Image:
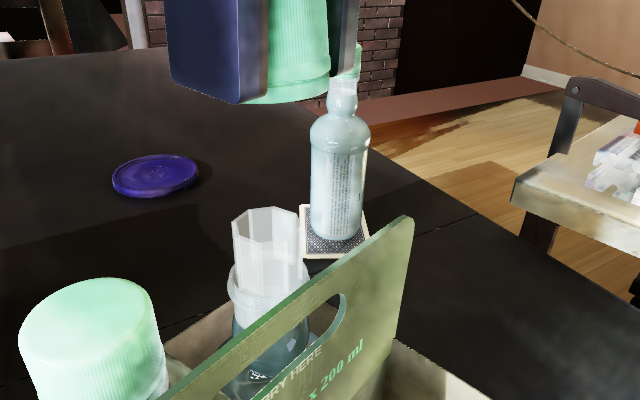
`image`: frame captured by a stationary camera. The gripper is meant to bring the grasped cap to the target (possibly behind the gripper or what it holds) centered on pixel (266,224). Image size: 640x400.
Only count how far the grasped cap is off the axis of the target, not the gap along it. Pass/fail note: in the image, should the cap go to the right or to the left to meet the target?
To the left

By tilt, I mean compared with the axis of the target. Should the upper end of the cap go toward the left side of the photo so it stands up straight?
No

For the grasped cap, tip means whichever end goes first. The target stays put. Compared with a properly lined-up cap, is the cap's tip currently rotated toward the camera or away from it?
The tip is rotated 4.3° toward the camera.

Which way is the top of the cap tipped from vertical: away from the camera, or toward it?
away

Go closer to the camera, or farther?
Farther.
